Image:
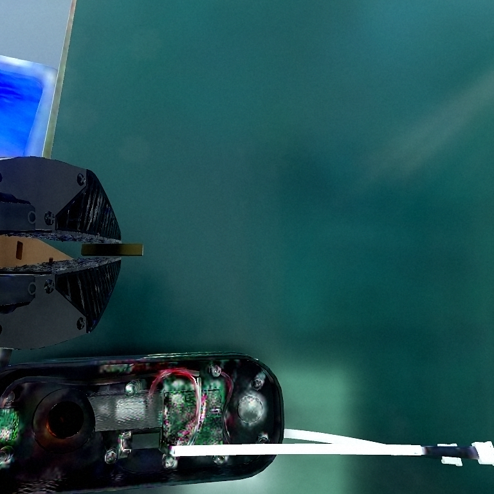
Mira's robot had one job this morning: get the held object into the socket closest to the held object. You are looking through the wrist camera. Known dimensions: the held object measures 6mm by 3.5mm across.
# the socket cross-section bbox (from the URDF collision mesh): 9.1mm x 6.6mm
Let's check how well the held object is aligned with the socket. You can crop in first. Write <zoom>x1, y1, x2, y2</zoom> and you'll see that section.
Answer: <zoom>0, 160, 200, 360</zoom>
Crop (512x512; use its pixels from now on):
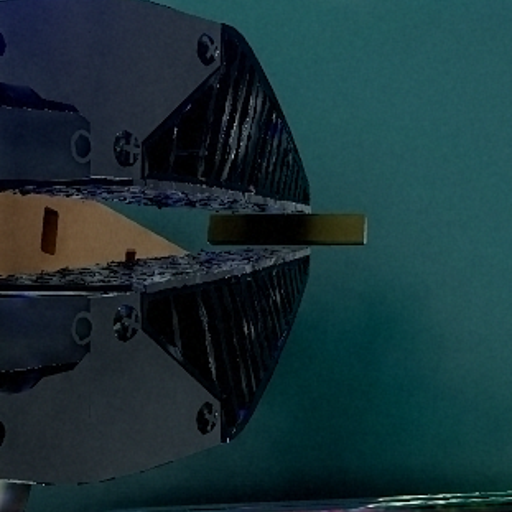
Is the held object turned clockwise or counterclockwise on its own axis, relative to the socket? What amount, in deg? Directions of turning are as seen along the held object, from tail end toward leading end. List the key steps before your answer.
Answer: Across its leading end, its midline runs from (209, 244) to (210, 214)
Matched to the socket, that would run from (209, 244) to (210, 214)
So it's rolled about 0°
Answer: 0°
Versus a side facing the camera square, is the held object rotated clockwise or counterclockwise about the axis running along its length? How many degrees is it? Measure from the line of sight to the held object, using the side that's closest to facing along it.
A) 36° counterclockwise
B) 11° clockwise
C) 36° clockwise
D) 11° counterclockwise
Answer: B
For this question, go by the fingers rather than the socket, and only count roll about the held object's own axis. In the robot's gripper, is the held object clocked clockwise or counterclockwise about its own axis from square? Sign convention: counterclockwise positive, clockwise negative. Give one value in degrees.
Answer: -12
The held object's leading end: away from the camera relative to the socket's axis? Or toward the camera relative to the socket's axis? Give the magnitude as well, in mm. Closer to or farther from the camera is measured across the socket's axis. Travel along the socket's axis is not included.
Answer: toward, 3.3 mm
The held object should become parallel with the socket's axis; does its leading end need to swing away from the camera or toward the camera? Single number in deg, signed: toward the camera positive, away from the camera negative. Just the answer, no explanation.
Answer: 0
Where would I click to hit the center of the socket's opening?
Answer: (49, 231)
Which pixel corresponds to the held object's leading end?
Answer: (210, 229)
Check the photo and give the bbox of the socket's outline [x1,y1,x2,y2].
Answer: [40, 205, 59, 256]
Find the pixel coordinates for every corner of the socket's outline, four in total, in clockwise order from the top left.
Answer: (44, 205), (59, 212), (54, 256), (40, 250)
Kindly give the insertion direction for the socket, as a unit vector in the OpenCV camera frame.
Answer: [-0.99, 0.00, -0.13]
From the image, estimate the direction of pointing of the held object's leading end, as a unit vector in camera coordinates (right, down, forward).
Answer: [-0.99, 0.00, -0.14]
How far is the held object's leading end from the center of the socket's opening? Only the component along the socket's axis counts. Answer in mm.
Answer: 31.1 mm
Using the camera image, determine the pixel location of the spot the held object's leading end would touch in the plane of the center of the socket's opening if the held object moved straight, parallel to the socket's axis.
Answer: (42, 229)
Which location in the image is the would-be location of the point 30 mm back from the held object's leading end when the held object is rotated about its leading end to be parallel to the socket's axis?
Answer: (365, 230)
